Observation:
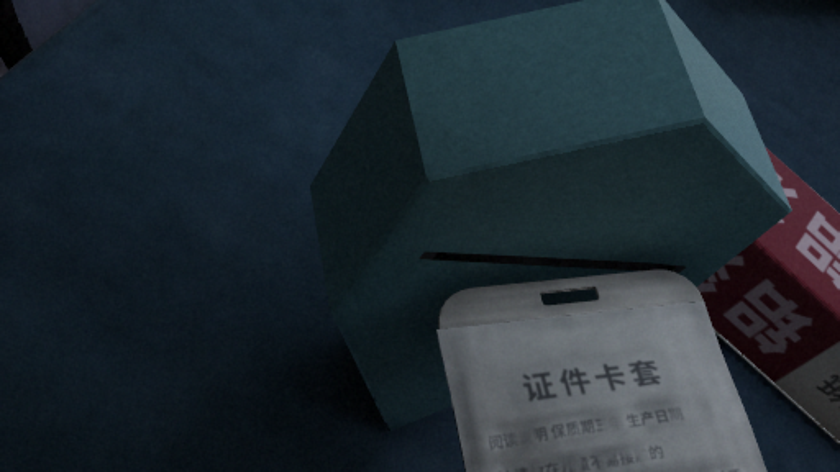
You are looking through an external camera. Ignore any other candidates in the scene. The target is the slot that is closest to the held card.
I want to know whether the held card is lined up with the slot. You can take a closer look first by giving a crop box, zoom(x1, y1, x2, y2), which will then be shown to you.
zoom(280, 2, 750, 472)
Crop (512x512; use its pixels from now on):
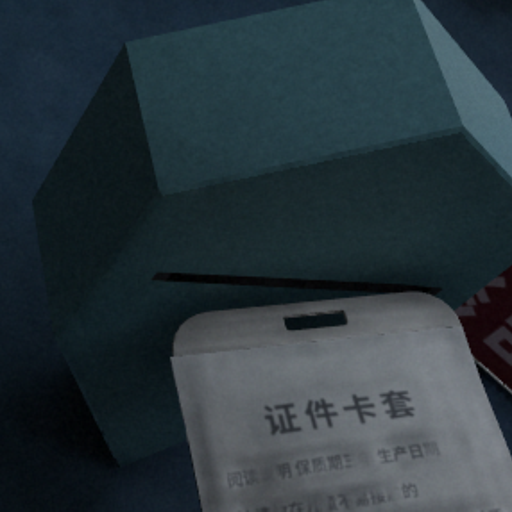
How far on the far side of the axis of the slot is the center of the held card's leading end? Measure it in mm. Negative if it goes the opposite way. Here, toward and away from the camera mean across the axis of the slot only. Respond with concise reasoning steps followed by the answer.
Leading end at (308, 301), slot at (306, 283)
Gap along the axis ≈ 2.9 mm
Pushed straight in, it lands at (304, 288)
Its miss has a component of 4.0 px to the far side
Scale that way ≈ 2.27 px/mm
Offset = 4.0 / 2.27 = 1.8 mm
Answer: 1.8
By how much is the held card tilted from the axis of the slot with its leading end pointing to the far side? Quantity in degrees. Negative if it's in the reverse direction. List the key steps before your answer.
If it were straight, the held card would be seen about 65° from end-on
It's seen about 64° from end-on
Its back end leans 65 - 64 = 1° to the near side, so its leading end points to the far side
Answer: 1
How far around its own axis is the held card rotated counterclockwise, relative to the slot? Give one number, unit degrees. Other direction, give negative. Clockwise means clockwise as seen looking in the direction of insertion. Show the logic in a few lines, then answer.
Across its leading end, its midline runs from (186, 314) to (425, 289)
Matched to the slot, that would run from (197, 294) to (408, 307)
So it's rolled about 18° counterclockwise
Answer: 18
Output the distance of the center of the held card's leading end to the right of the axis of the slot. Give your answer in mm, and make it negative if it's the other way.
-0.7
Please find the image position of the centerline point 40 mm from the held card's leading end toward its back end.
(364, 501)
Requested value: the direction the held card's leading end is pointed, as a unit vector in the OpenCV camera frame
[-0.18, -0.85, 0.50]
